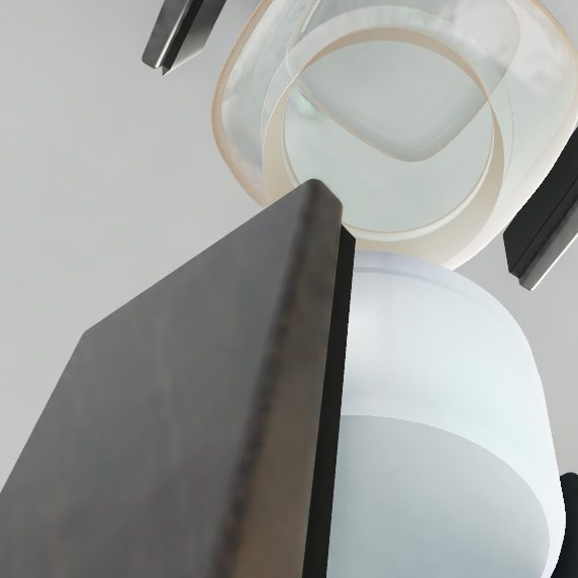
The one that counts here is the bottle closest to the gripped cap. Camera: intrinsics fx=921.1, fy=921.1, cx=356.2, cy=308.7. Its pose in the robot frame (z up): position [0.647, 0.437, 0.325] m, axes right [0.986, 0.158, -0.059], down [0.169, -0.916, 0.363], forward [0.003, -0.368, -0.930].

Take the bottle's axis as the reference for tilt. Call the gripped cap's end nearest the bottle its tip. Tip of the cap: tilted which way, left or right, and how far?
4° to the left
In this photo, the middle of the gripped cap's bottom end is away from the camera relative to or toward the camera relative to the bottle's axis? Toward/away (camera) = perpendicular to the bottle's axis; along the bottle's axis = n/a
away
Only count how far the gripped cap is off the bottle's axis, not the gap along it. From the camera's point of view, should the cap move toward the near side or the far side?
Toward the near side.
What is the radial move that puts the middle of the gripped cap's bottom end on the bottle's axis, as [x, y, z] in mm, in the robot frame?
[-1.6, 16.9, 0.0]
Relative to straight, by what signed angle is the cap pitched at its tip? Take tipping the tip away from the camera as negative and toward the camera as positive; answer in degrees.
+16°
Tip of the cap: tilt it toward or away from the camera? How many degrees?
Away, 16°
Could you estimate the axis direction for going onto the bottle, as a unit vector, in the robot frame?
[0.00, 0.00, -1.00]
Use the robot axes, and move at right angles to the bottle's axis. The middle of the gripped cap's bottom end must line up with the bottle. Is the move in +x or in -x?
-x
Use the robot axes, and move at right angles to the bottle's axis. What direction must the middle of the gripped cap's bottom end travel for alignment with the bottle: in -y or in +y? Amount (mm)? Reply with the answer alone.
+y, 16.9 mm
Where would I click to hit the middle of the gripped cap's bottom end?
[360, 395]
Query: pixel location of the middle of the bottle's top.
[382, 165]
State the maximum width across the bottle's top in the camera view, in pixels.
243 px
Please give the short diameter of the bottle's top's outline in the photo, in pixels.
236 px
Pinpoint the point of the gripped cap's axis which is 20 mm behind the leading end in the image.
[356, 548]
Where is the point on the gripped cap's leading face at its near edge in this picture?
[384, 250]
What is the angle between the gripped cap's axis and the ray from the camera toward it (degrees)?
43°
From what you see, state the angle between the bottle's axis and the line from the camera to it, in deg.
13°
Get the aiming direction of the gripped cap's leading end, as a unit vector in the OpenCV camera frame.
[0.02, -0.61, 0.79]
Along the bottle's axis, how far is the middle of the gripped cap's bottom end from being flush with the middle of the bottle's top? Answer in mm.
Can't tell exactly when looking along the axis: probably 33 to 47 mm. A side view would help.
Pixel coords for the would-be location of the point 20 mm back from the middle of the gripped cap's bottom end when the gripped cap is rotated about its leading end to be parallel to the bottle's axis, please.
[347, 500]
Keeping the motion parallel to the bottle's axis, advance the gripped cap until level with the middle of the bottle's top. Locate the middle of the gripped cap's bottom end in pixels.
[374, 283]
